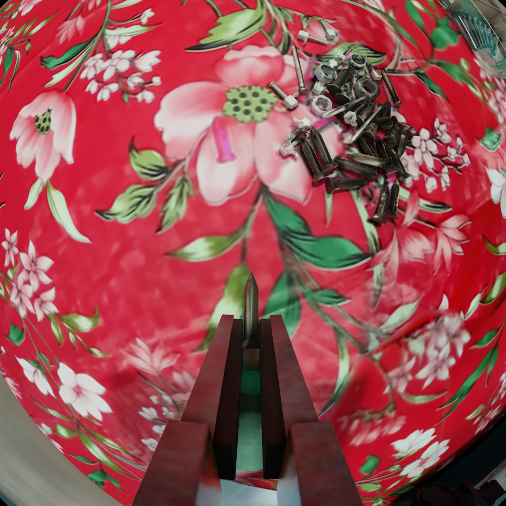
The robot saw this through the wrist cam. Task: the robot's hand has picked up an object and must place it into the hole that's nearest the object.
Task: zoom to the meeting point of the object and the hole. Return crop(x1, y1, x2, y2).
crop(150, 230, 360, 440)
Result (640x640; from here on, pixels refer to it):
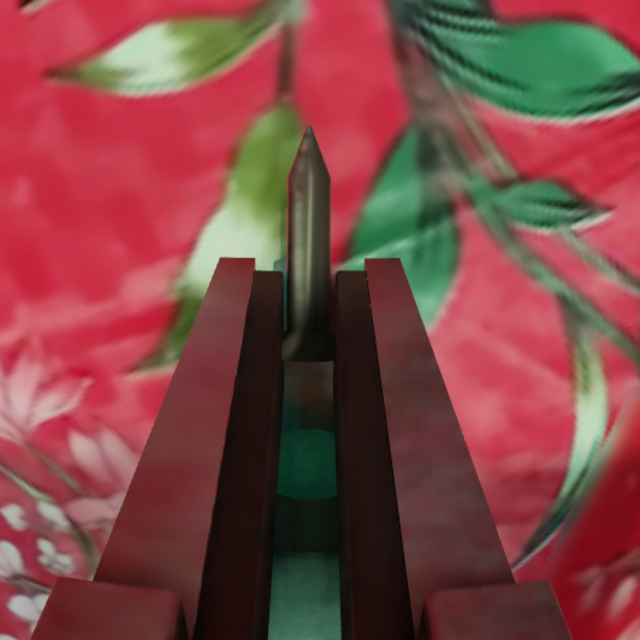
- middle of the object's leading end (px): (308, 355)
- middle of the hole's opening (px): (309, 462)
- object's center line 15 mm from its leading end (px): (308, 213)
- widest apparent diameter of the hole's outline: 120 px
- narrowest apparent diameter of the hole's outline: 70 px
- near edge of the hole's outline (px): (308, 500)
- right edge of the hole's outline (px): (369, 462)
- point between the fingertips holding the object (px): (308, 329)
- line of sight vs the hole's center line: 52°
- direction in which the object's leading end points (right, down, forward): [0.00, 0.97, -0.22]
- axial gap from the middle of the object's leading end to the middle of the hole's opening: 6.9 mm
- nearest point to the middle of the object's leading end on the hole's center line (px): (310, 404)
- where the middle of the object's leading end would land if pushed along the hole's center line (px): (308, 410)

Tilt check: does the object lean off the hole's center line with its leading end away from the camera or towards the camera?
towards

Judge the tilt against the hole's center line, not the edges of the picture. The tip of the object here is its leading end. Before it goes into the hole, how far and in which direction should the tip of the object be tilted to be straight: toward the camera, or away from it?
21° away from the camera

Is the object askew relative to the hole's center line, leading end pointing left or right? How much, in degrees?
1° right

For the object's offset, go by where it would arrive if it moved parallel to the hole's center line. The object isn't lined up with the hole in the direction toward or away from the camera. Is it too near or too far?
Too far
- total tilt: 21°
